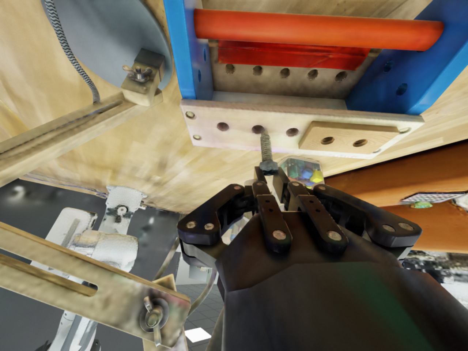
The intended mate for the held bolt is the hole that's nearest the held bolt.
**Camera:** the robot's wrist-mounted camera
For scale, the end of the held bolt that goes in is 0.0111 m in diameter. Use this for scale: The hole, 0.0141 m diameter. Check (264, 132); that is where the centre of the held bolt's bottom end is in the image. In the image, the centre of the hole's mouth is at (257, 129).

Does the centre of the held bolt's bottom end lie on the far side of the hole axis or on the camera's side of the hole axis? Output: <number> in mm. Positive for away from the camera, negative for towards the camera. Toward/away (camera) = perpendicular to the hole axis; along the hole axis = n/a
2.1

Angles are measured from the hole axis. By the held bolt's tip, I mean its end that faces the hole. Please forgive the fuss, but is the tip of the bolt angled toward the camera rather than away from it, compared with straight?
Yes

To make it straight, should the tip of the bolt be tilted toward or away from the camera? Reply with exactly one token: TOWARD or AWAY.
AWAY

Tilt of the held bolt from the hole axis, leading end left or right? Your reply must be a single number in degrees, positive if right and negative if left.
-3.8

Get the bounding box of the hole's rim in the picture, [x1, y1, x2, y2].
[251, 125, 264, 133]

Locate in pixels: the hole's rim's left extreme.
(251, 129)

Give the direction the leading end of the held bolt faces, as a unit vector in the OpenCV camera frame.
[0.00, -0.92, 0.40]

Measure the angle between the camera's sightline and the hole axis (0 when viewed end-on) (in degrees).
48.2

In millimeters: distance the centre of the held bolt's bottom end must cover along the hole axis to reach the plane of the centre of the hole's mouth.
2.8 mm

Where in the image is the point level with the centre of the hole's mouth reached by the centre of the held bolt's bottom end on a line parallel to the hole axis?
(264, 130)

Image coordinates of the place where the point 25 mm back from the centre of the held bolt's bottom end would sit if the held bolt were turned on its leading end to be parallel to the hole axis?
(264, 150)
